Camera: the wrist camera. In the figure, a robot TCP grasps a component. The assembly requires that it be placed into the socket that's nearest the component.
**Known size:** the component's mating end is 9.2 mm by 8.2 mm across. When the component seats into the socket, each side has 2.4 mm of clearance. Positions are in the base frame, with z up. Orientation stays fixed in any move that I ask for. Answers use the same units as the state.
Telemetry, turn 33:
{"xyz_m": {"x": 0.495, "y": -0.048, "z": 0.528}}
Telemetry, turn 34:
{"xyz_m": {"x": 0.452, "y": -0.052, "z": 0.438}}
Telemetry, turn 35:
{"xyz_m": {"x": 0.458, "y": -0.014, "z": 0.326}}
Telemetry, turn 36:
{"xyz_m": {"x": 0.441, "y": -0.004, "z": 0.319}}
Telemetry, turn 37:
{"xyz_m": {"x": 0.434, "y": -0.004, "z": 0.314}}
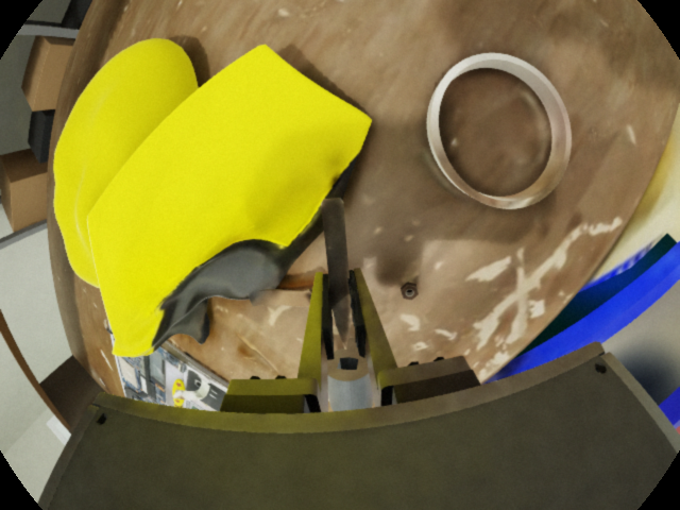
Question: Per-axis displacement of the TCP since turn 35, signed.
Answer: {"x": -0.024, "y": 0.010, "z": -0.012}
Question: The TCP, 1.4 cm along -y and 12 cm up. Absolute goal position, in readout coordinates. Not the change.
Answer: {"x": 0.434, "y": -0.018, "z": 0.434}
